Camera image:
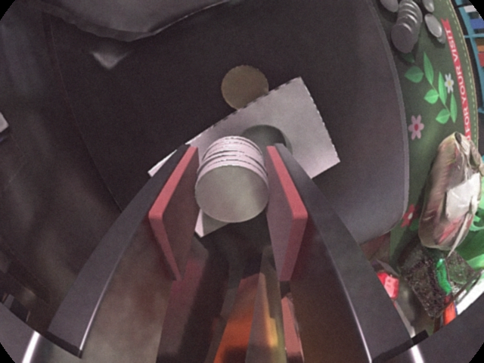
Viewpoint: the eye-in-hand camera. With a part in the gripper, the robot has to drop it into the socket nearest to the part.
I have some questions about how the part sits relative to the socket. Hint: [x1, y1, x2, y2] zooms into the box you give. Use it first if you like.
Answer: [130, 50, 360, 280]
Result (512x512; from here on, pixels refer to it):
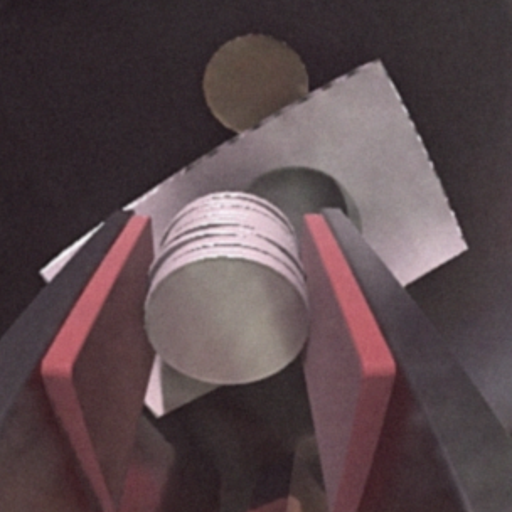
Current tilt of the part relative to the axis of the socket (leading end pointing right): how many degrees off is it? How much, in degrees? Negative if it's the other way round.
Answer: 3
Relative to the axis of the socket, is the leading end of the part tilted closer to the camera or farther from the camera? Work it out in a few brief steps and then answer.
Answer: If it were straight, the part would be seen about 17° from end-on
It's seen about 30° from end-on
Its back end leans 30 - 17 = 13° farther from the camera, so its leading end points closer to the camera
Answer: closer
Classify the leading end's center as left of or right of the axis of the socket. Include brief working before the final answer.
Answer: Leading end at (229, 254), socket at (295, 233)
Gap along the axis ≈ 7.2 mm
Pushed straight in, it lands at (230, 243)
Its miss has a component of 66.0 px left
Scale that way ≈ 4.97 px/mm
Offset = 66.0 / 4.97 = 13.3 mm
Answer: left
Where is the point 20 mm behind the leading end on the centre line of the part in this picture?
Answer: (225, 321)
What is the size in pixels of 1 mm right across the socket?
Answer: 4.9
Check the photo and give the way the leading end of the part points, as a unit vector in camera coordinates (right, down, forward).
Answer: [-0.01, -0.58, 0.82]
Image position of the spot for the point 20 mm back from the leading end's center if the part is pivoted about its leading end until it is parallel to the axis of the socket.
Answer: (226, 295)
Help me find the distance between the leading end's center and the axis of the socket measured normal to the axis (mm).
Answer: 13.3 mm
